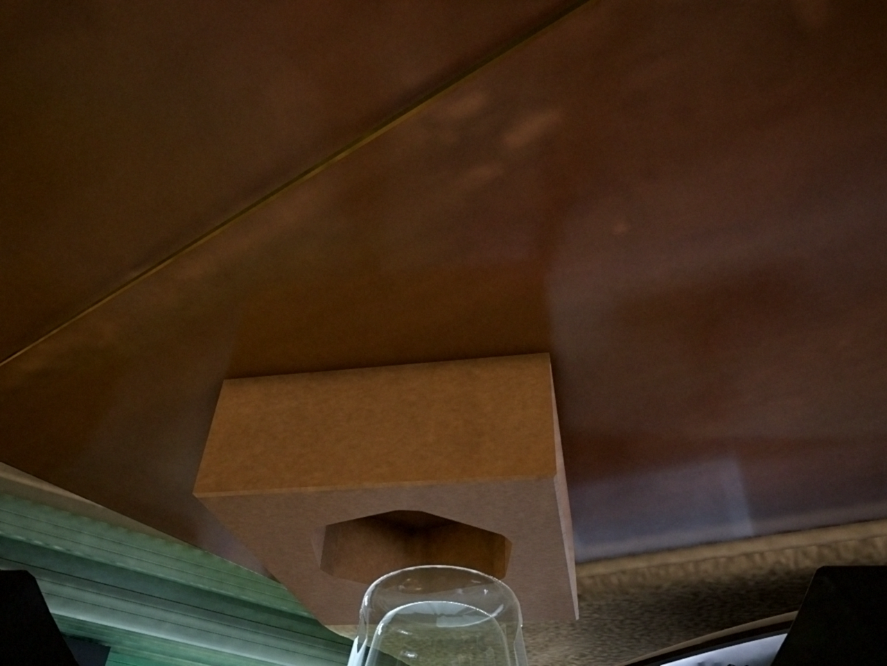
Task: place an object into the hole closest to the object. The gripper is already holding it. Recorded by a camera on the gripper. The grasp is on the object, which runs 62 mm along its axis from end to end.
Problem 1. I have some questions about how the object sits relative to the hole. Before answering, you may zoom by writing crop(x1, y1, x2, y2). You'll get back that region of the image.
crop(230, 226, 670, 666)
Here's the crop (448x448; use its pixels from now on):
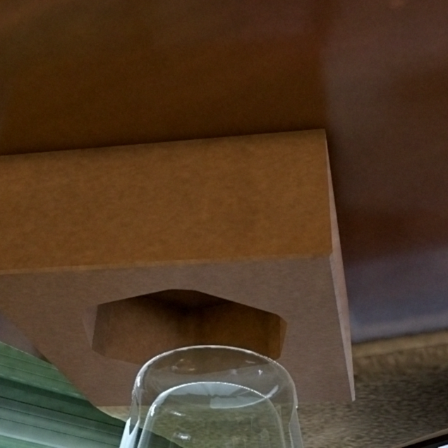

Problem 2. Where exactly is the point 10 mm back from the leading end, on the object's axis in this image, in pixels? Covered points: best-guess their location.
x=213, y=424

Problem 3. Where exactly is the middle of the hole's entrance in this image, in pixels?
x=184, y=336

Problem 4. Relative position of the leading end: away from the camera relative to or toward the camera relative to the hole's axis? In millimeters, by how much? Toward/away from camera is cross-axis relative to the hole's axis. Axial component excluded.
18 mm away

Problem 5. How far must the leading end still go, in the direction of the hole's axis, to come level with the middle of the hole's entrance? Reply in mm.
3 mm

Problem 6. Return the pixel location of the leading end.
x=215, y=380

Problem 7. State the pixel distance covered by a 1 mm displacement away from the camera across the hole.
1.8

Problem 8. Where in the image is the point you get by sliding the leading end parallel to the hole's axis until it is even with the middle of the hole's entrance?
x=215, y=368

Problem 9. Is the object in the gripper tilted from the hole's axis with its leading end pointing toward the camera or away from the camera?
Away

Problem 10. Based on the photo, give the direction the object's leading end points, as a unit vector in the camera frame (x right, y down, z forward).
[0.04, -0.70, 0.71]
